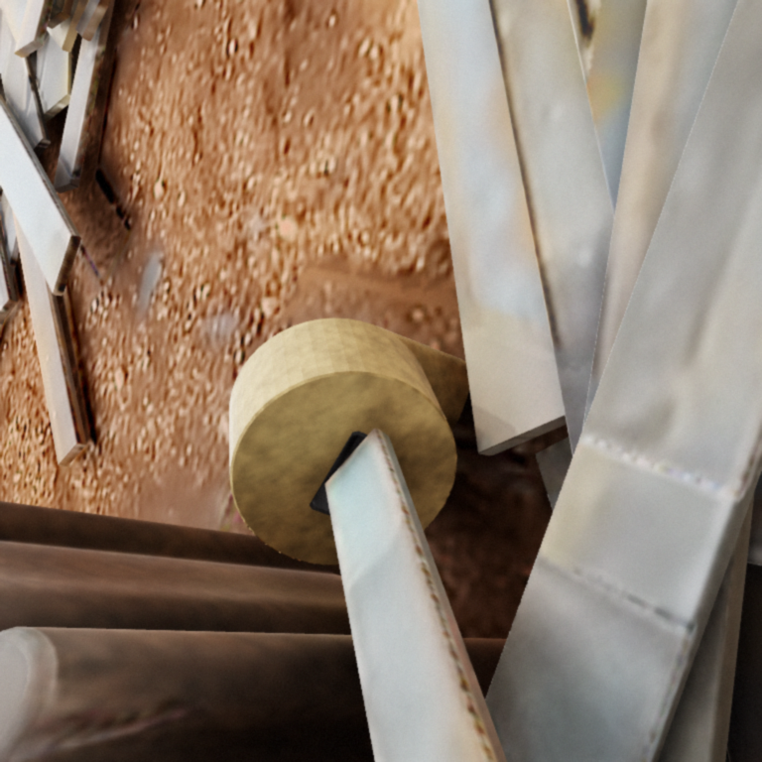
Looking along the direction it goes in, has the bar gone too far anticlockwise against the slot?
No
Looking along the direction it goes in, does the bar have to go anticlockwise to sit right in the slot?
Yes
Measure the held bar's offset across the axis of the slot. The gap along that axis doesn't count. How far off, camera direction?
5.8 mm too close to the camera.
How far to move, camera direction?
5.8 mm away from the camera.
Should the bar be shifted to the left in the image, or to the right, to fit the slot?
It should be shifted to the left.
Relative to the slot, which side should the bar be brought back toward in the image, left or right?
Left
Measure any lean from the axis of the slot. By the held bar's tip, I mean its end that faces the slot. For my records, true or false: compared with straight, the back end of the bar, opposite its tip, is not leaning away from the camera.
True
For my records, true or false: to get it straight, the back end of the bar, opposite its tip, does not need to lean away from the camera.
False
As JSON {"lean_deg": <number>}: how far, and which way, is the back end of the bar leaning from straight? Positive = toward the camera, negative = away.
{"lean_deg": 5}
